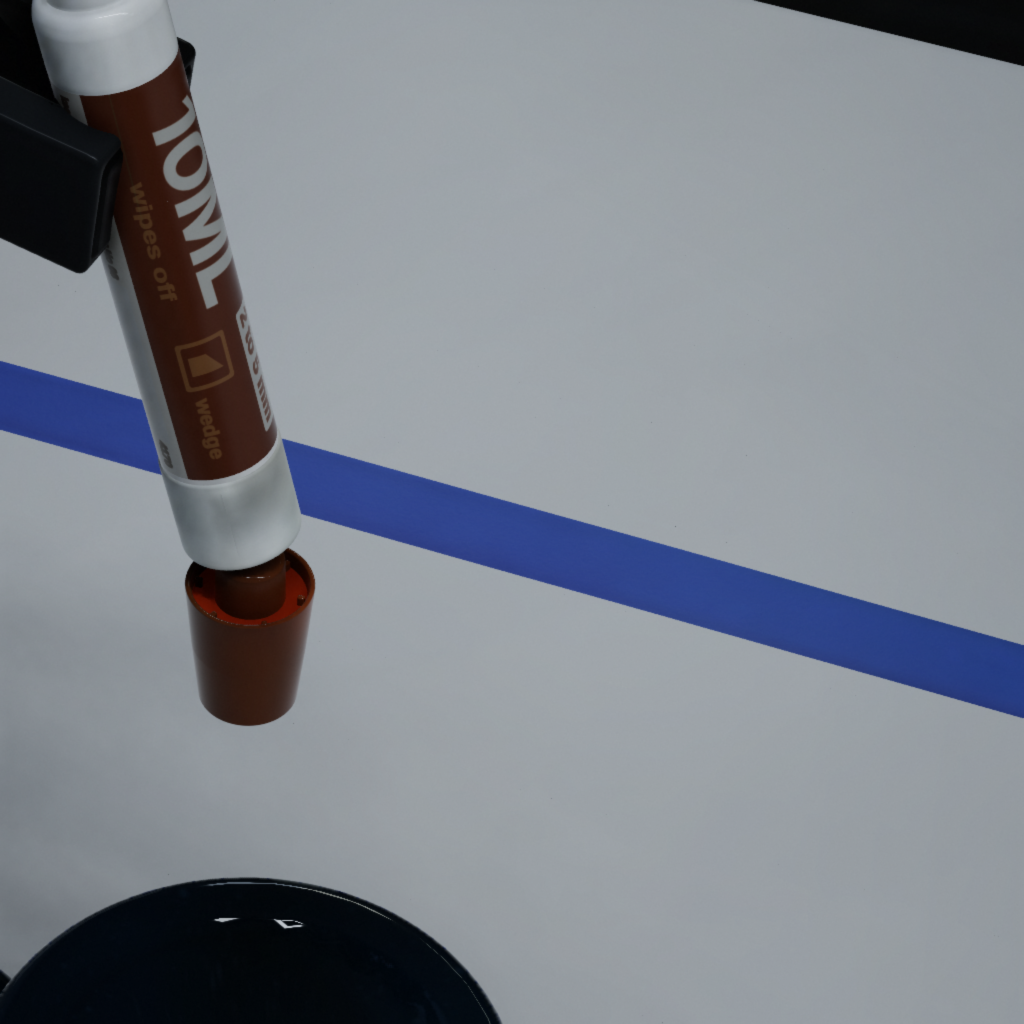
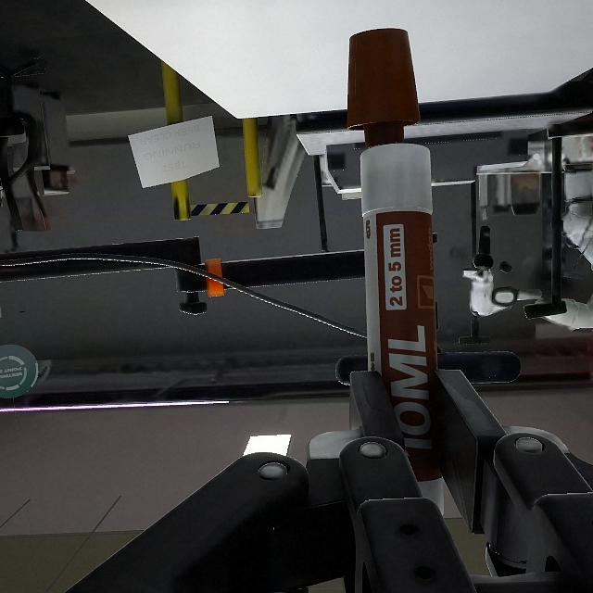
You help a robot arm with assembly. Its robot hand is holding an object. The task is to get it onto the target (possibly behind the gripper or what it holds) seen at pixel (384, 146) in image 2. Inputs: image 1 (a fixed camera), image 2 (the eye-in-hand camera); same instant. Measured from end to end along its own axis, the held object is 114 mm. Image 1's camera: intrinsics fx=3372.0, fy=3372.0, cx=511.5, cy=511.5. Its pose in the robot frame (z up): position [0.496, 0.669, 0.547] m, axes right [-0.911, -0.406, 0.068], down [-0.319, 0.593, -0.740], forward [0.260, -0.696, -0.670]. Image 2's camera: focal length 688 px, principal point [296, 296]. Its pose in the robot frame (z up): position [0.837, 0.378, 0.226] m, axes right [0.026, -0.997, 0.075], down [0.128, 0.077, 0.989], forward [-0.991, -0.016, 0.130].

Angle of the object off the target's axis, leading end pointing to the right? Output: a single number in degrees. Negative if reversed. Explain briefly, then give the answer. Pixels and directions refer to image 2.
Leading end at [394, 153]
50 mm back along its center line: [401, 348]
If it were straight, that would be at [405, 343]
The difference has a component of 3.8 px to the left
At about 3.91 px/mm, that's 3.8 / 3.91 = 1.0 mm
Its tail end leans asin(1.0 / 50) = 1° that way, so its leading end points to the right
So: 1
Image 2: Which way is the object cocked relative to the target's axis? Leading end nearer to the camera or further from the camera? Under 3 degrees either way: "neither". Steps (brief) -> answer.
If it were straight, the object would be seen about 86° from end-on
It's seen about 73° from end-on
Its tail end leans 86 - 73 = 13° nearer to the camera, so its leading end points further from the camera
So: Further
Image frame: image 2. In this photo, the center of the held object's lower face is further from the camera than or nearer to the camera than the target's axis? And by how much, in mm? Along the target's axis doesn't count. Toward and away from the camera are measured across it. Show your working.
Image 2: leading end at [394, 153], target at [384, 146]
Image 1: leading end at [242, 530], target at [250, 555]
Let g be the gap along the axis, d the offset away from image 2's camera, and s the offset to the right in image 2
s ≈ 2.5 mm
In image 2 it looks 1.9 mm out along the axis: 1.0 g + 0.07 d = 1.9
In image 1 it looks -1.4 mm across the axis (right is positive): 0.96 d + 0.29 s = -1.4
Solving: g = 2.1 mm, d = -2.2 mm
So: 2.2 mm nearer
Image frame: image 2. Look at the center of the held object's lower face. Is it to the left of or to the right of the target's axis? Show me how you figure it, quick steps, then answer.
Leading end at [394, 153], target at [384, 146]
Gap along the axis ≈ 2.1 mm
Pushed straight on, it lands at [394, 145]
Its miss has a component of 9.6 px to the right
Scale that way ≈ 3.91 px/mm
Offset = 9.6 / 3.91 = 2.5 mm
So: Right
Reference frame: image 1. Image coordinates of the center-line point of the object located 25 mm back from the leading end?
[205, 396]
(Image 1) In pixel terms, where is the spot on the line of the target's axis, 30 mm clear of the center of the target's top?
[254, 397]
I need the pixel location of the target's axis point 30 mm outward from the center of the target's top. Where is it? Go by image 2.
[391, 261]
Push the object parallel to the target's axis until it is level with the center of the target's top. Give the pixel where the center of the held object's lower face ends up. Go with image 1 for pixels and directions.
[241, 541]
